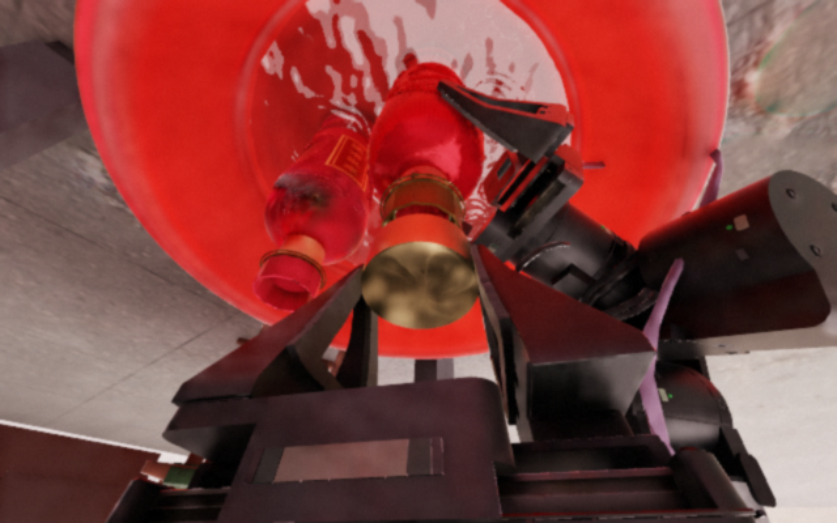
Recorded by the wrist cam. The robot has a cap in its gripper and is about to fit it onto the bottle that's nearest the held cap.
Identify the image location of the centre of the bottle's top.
(421, 235)
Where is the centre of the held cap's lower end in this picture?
(421, 258)
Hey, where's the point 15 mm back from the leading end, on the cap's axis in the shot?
(420, 279)
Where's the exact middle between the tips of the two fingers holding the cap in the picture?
(421, 264)
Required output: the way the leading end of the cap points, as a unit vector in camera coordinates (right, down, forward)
[0.03, -0.61, 0.79]
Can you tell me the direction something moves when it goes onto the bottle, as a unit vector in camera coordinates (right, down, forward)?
[0.04, -0.72, 0.69]
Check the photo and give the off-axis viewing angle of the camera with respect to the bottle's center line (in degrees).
41
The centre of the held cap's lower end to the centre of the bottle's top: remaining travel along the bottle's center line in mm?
18.4 mm
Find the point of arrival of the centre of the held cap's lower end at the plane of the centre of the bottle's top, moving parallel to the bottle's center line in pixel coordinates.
(422, 232)
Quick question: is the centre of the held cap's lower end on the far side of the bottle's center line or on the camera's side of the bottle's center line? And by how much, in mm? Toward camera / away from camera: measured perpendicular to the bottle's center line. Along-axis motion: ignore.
2.0 mm to the camera's side
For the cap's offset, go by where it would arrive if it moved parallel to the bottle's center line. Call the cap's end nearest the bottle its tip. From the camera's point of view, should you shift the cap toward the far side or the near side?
The far side
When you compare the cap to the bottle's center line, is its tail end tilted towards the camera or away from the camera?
Towards
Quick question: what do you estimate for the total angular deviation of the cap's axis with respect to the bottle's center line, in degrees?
9
